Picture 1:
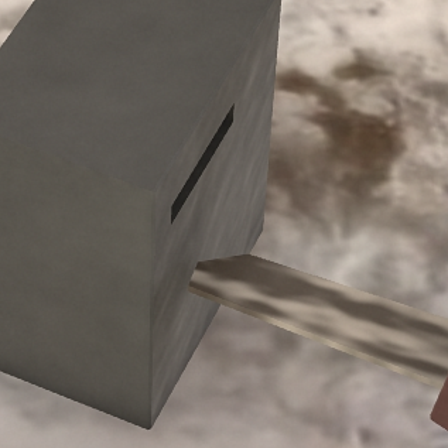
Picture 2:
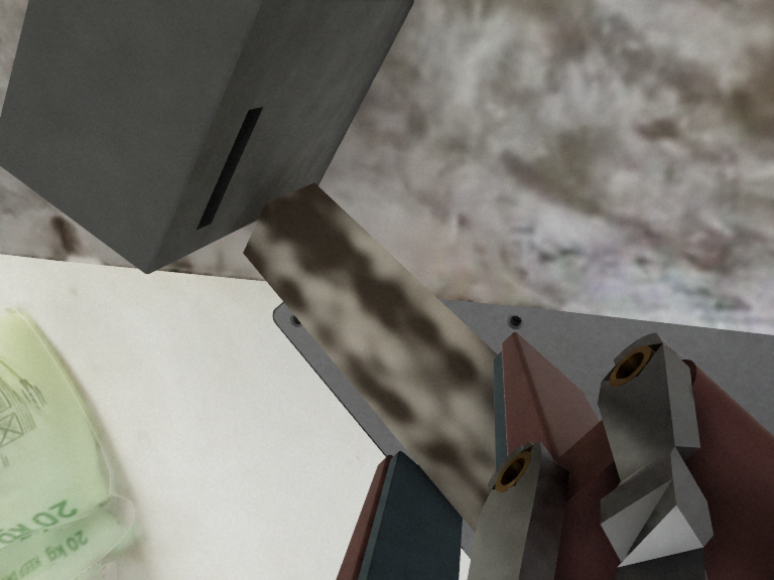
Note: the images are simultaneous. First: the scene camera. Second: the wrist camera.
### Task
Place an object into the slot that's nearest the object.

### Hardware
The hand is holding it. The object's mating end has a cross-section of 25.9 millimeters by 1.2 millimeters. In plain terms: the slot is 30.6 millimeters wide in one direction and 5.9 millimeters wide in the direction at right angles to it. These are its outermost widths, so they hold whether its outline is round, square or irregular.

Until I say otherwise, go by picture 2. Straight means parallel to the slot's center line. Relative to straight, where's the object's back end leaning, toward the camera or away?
It's leaning toward the camera.
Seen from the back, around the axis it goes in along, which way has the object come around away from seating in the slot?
Clockwise
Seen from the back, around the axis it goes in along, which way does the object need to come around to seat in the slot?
Counterclockwise
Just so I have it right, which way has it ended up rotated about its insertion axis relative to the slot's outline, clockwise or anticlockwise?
Clockwise
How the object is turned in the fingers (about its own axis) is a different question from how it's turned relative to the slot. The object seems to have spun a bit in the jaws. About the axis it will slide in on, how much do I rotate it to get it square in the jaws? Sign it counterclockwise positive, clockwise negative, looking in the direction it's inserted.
15°
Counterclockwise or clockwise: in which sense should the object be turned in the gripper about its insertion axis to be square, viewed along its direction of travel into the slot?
Counterclockwise
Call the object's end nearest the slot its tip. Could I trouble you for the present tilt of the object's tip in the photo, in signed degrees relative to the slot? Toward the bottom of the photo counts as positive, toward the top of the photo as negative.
-11°
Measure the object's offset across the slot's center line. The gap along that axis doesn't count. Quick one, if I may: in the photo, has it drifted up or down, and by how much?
Down, 1.3 mm
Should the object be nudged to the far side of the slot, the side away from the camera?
No
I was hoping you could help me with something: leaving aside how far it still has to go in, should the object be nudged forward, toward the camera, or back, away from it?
forward
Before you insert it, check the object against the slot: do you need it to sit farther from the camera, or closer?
Closer
